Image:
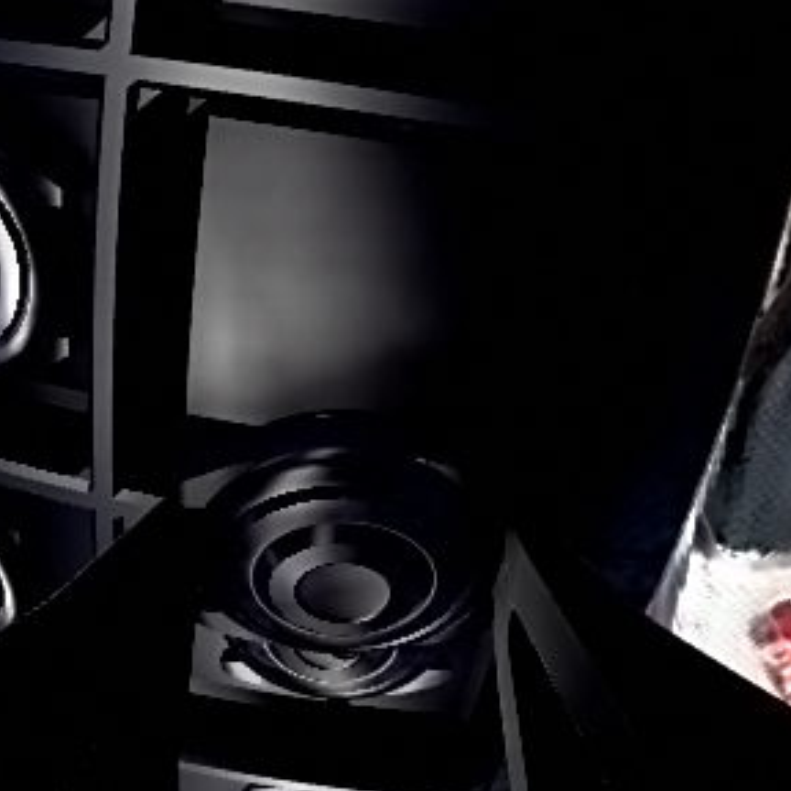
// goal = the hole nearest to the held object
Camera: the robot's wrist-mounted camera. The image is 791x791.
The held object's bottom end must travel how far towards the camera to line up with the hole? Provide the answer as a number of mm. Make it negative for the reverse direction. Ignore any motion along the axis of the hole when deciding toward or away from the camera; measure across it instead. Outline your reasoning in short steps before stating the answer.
Leading end at (345, 520), hole at (376, 357)
Gap along the axis ≈ 6.1 mm
Pushed straight in, it lands at (348, 494)
Its miss has a component of 139.2 px further from the camera
Scale that way ≈ 6.43 px/mm
Offset = 139.2 / 6.43 = 21.6 mm
Final answer: 21.6
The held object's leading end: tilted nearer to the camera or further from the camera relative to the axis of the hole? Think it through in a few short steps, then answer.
Leading end at (345, 520)
10 mm back along its center line: (344, 577)
If it were straight, that would be at (339, 569)
The difference has a component of 8.0 px further from the camera
At about 5.97 px/mm, that's 8.0 / 5.97 = 1.3 mm
Its tail end leans asin(1.3 / 10) = 7° that way, so its leading end points nearer to the camera
Final answer: nearer
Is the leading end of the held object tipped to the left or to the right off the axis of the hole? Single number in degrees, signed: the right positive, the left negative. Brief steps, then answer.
Leading end at (345, 520)
10 mm back along its center line: (344, 577)
If it were straight, that would be at (339, 569)
The difference has a component of 6.3 px to the right
At about 8.28 px/mm, that's 6.3 / 8.28 = 0.8 mm
Its tail end leans asin(0.8 / 10) = 5° that way, so its leading end points to the left
Final answer: -5
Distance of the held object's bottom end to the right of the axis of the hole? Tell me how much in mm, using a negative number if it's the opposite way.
-1.6
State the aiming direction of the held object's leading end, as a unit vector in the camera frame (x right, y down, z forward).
[-0.02, -0.39, 0.92]
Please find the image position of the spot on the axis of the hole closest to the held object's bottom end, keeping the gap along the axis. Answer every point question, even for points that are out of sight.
(374, 379)
